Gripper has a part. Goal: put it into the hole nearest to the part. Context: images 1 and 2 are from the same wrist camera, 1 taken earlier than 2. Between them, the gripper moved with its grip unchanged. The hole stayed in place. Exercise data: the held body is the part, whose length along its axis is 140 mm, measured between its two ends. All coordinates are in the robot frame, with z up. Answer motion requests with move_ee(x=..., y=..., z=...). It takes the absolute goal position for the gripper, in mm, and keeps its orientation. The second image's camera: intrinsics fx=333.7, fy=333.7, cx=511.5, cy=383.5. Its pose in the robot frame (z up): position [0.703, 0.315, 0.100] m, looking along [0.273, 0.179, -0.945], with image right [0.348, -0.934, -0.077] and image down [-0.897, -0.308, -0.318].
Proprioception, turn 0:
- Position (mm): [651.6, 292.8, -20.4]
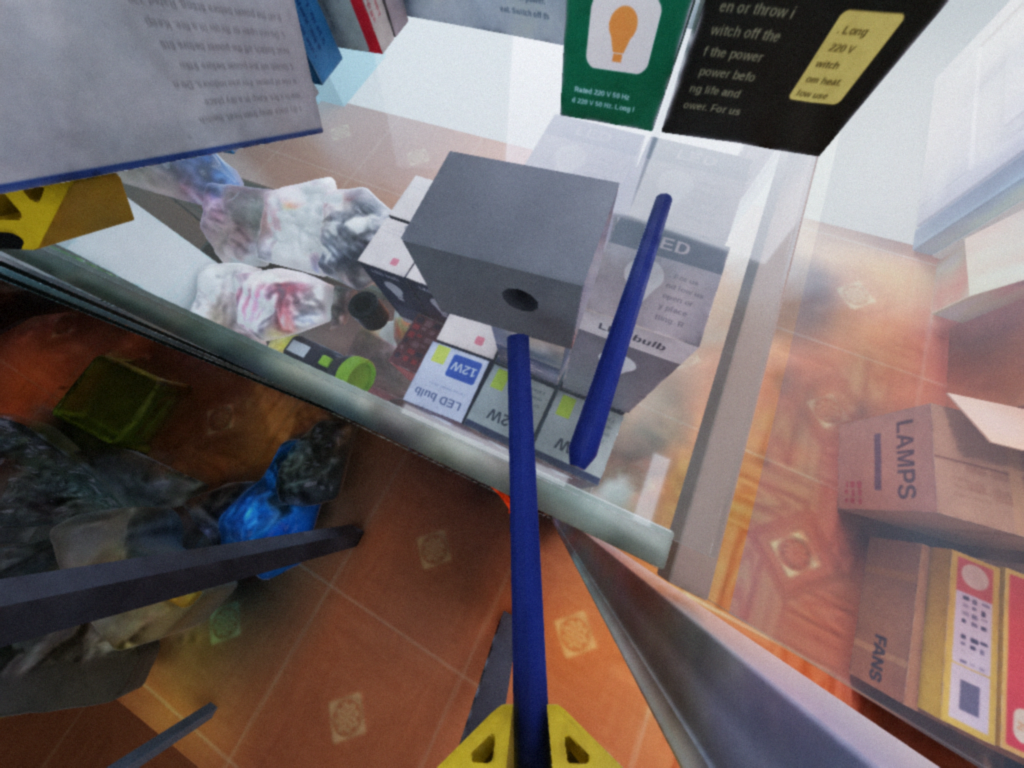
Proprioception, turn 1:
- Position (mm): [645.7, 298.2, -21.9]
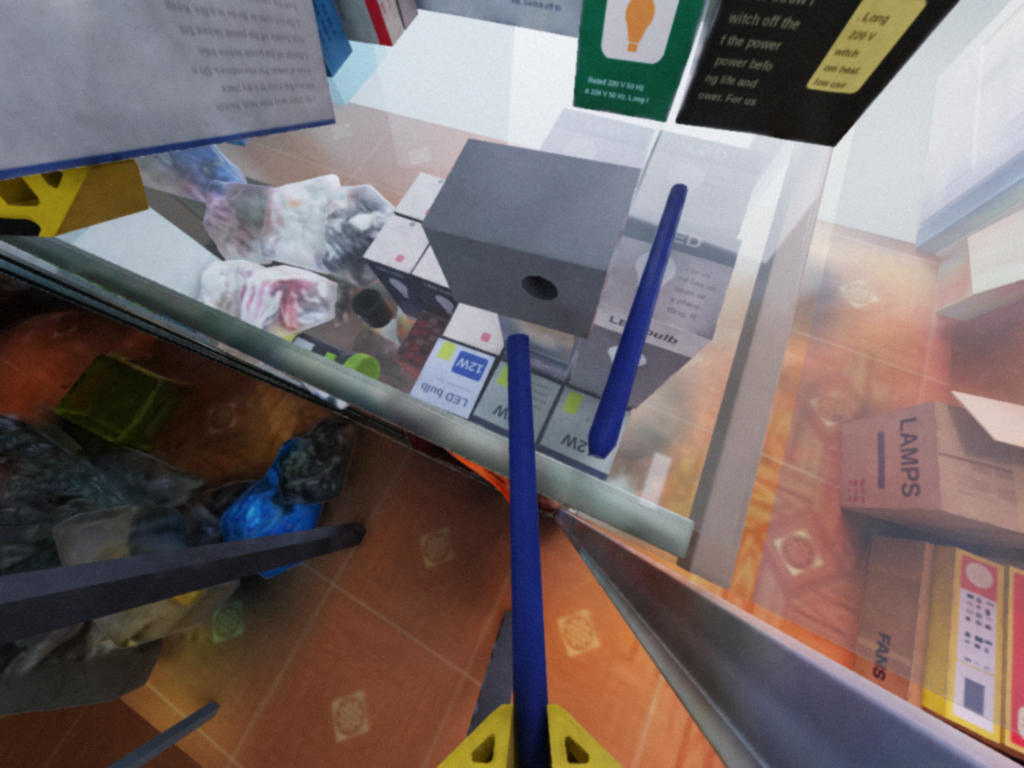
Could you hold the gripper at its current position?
move_ee(x=645.7, y=298.2, z=-21.9)
